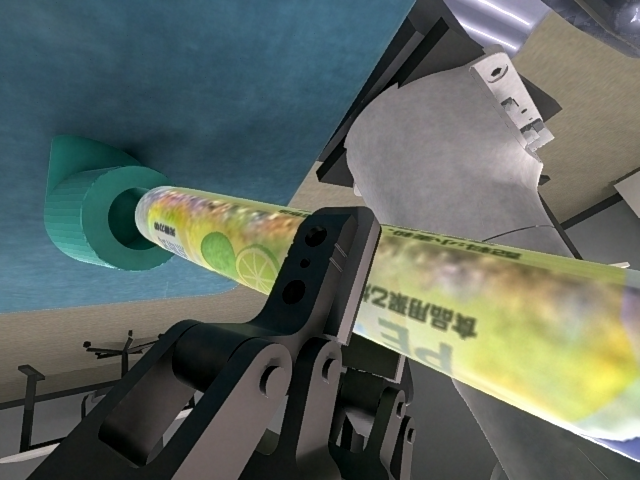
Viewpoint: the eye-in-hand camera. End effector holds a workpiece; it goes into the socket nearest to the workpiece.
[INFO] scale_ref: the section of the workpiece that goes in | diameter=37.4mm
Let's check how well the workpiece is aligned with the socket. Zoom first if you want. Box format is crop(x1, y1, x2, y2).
crop(50, 50, 370, 370)
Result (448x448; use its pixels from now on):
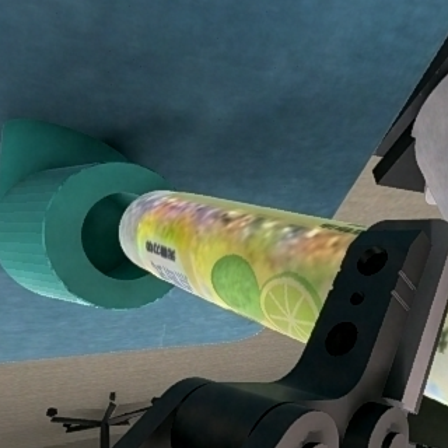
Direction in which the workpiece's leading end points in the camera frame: [-0.76, -0.19, 0.63]

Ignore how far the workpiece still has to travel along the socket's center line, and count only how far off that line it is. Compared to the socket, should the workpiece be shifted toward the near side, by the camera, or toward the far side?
Toward the near side, 7.1 mm.

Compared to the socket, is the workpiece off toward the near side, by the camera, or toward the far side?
Toward the far side, 7.1 mm.
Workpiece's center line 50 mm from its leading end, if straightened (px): (235, 232)

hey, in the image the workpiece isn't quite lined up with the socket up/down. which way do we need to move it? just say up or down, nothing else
down

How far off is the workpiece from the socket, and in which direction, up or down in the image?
3.0 mm up
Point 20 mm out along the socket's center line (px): (153, 237)
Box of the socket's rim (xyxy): [81, 192, 168, 280]
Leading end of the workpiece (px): (160, 230)
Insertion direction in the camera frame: [-0.83, -0.06, 0.55]

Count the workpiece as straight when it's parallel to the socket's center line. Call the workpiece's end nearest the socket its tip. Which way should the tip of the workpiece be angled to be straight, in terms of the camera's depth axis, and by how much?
Toward the camera, 6°

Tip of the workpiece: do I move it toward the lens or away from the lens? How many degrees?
Toward the lens, 6°
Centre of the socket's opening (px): (128, 236)
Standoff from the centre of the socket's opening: 13.0 mm
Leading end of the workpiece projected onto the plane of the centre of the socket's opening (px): (144, 230)
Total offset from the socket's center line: 7.7 mm
